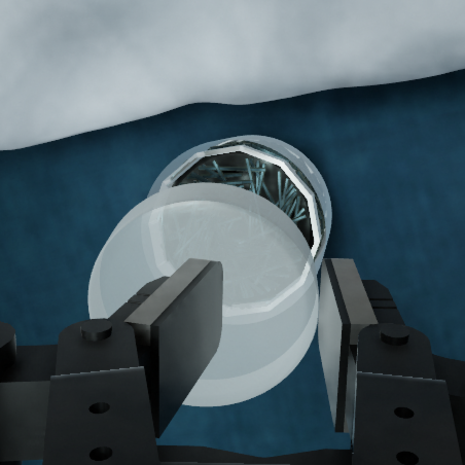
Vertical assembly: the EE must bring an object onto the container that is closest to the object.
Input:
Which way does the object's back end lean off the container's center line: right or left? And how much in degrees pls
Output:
7 degrees right
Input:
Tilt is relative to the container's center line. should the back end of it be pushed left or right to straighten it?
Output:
left
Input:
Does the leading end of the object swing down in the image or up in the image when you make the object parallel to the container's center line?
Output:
Down
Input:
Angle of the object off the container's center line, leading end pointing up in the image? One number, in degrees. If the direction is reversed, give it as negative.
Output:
12
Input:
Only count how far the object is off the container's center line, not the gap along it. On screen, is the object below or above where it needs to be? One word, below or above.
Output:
below
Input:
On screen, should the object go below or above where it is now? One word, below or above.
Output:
above
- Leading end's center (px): (208, 285)
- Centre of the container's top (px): (233, 232)
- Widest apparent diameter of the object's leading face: 217 px
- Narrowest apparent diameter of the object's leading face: 195 px
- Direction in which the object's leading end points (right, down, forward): [-0.02, -0.30, 0.96]
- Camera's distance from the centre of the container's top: 18.8 cm
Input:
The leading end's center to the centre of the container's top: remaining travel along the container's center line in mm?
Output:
Hard to tell when looking along the axis: probably 10 to 30 mm. A look from the side would help.
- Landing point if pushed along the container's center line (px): (224, 268)
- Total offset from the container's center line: 10.4 mm
